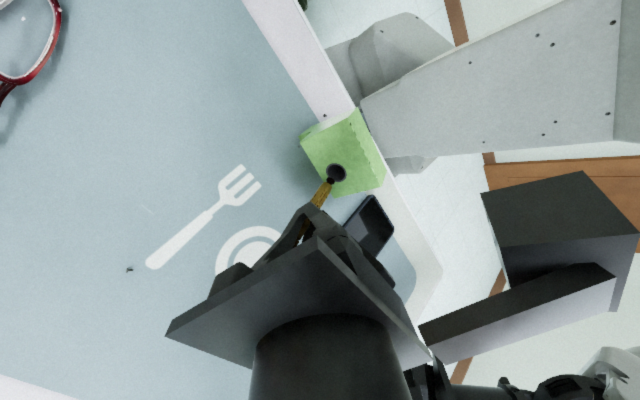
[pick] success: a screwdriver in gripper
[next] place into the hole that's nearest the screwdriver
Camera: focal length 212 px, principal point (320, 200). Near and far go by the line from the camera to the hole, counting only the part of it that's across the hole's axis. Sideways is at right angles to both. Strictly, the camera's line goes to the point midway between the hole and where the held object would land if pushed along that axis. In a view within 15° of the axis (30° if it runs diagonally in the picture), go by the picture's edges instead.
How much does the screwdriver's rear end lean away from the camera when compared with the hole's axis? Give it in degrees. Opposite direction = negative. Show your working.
If it were straight, the screwdriver would be seen about 39° from end-on
It's seen about 57° from end-on
Its rear end leans 57 - 39 = 18° further from the camera, so its leading end points nearer to the camera
So: 18
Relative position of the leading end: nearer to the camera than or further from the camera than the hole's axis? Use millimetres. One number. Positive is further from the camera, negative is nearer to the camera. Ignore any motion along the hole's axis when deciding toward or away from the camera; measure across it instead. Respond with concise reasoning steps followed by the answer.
Leading end at (331, 180), hole at (336, 172)
Gap along the axis ≈ 1.2 mm
Pushed straight in, it lands at (331, 179)
Its miss has a component of 8.0 px further from the camera
Scale that way ≈ 0.89 px/mm
Offset = 8.0 / 0.89 = 9.0 mm
So: 9.0
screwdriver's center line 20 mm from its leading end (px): (320, 196)
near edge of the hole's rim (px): (340, 166)
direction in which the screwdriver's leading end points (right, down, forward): [0.49, -0.75, 0.45]
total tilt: 18 deg
